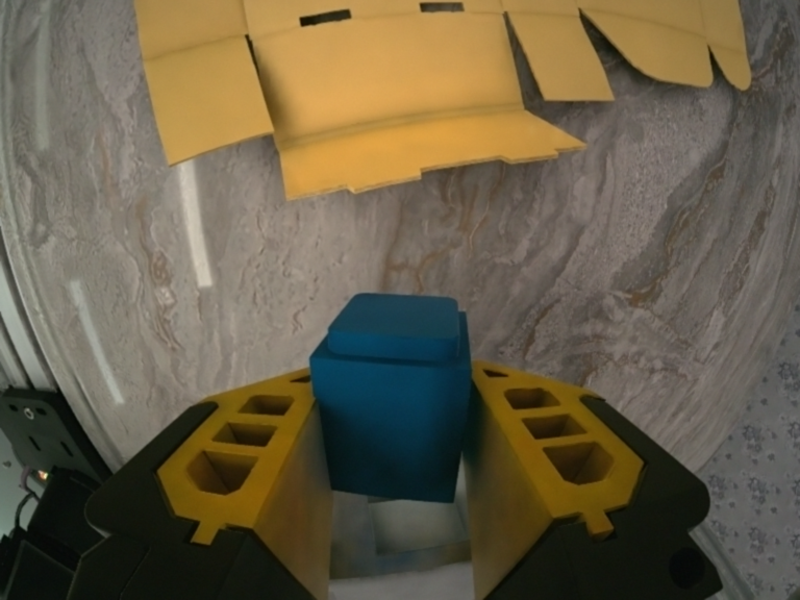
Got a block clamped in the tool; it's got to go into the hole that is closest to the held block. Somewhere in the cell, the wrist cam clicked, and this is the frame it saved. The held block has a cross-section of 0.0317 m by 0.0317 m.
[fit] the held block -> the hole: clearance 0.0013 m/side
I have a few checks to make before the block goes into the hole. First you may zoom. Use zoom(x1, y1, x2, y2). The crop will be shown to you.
zoom(230, 200, 630, 600)
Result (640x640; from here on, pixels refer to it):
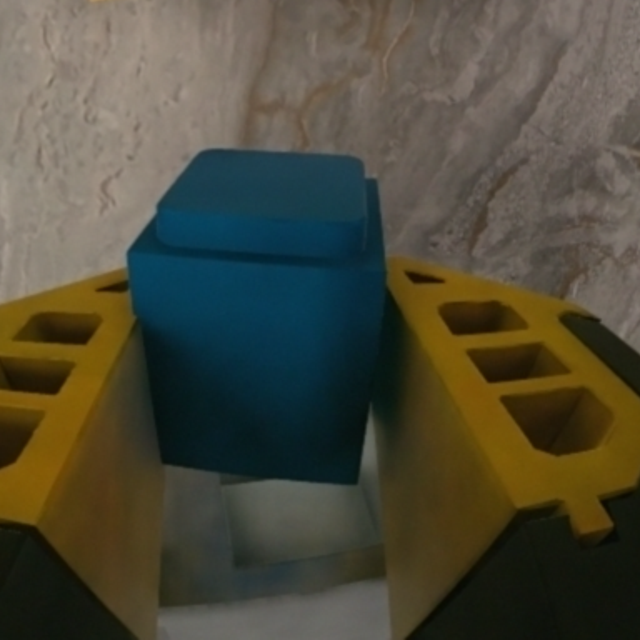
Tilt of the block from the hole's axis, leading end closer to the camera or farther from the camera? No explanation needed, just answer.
closer
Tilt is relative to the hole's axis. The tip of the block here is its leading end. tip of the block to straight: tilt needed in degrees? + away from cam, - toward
+8°
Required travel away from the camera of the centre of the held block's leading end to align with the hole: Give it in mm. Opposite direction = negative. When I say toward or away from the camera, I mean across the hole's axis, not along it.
0
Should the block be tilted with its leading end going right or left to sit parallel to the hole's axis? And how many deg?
0°
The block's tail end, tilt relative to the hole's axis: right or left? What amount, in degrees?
0°
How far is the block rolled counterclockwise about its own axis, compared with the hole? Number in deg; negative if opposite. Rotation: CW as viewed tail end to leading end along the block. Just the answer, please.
-17
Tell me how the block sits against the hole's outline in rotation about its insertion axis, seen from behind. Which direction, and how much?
Clockwise, 17 degrees
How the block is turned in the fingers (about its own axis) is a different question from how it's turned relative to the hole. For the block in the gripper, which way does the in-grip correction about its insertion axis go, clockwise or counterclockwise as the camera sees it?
counterclockwise
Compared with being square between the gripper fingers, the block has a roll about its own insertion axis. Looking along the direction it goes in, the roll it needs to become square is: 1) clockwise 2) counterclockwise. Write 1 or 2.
2
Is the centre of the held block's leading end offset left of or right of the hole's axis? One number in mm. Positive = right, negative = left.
-8
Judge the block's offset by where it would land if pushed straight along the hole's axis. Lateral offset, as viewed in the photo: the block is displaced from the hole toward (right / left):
Left
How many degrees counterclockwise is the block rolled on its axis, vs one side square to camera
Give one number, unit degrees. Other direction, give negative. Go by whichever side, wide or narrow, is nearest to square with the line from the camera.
-7
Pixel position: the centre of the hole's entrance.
(307, 481)
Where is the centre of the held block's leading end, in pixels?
(267, 410)
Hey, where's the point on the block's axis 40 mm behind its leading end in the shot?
(270, 198)
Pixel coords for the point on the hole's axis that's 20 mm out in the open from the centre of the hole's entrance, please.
(313, 423)
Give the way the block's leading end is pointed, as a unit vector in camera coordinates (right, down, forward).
[-0.01, 0.95, 0.32]
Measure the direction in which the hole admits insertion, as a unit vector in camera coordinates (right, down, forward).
[-0.01, 0.89, 0.45]
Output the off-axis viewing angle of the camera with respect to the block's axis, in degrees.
47°
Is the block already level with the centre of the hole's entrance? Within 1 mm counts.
no
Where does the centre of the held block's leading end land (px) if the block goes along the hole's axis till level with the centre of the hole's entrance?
(267, 477)
